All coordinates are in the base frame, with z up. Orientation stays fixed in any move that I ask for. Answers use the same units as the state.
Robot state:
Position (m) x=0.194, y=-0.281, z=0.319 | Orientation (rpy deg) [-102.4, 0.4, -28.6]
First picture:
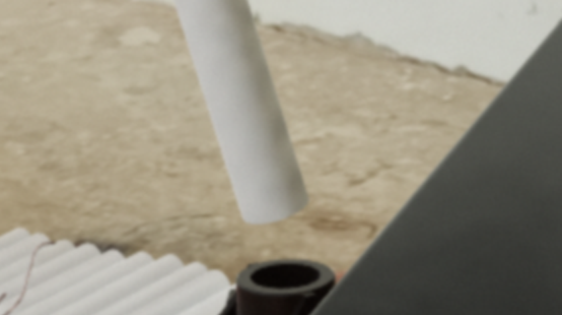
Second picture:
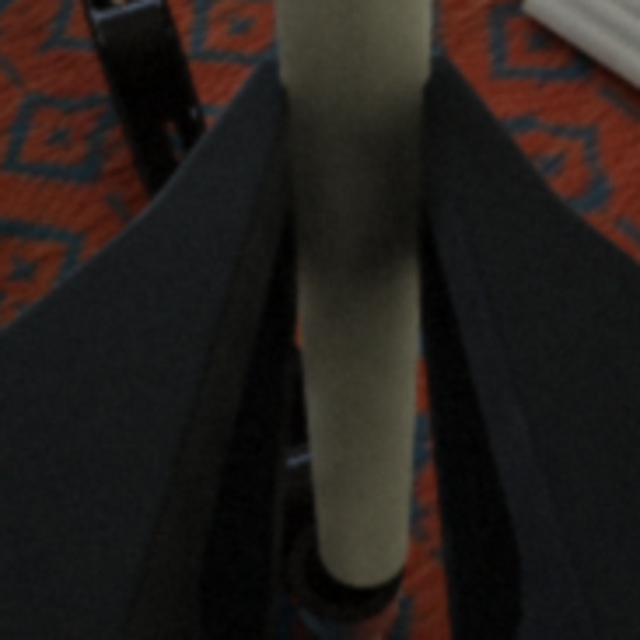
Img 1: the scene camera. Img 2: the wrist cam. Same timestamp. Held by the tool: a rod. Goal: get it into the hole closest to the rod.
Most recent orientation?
[-102.4, 0.4, -28.6]
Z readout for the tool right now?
0.319 m
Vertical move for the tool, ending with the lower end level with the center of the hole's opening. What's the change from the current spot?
x=0.000, y=0.000, z=-0.013
